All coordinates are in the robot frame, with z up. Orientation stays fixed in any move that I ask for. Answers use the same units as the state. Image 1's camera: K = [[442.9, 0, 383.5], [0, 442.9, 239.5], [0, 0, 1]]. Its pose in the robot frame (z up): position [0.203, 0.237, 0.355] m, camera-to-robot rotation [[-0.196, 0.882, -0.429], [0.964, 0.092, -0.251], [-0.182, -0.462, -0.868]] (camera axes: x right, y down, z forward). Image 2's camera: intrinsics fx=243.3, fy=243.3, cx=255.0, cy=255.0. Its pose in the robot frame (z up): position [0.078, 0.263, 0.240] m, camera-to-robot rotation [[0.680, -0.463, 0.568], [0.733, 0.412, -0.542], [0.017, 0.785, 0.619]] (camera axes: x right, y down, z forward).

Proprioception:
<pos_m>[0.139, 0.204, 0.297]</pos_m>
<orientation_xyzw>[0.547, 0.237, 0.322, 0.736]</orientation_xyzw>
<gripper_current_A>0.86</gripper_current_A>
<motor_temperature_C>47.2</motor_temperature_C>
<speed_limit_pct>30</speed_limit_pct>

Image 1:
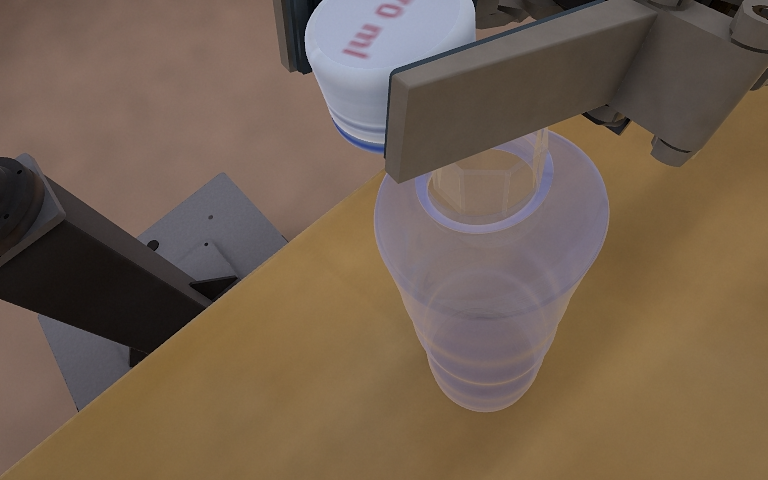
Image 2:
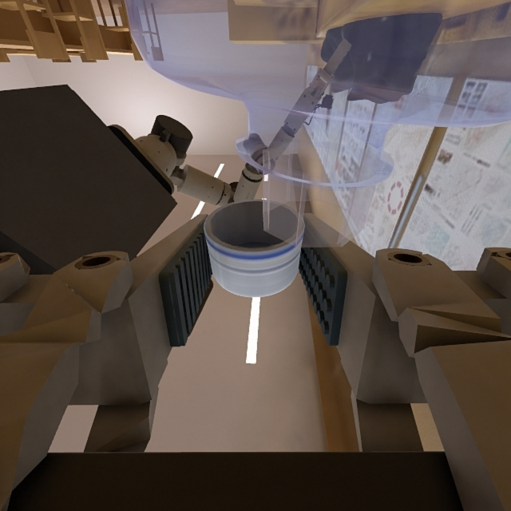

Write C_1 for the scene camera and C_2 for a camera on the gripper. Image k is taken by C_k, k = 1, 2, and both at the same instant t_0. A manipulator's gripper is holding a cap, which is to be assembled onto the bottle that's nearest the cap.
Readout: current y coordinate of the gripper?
0.204
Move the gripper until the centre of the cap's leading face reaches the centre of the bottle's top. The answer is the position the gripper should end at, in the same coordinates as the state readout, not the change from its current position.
[0.142, 0.224, 0.290]
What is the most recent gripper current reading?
0.86 A
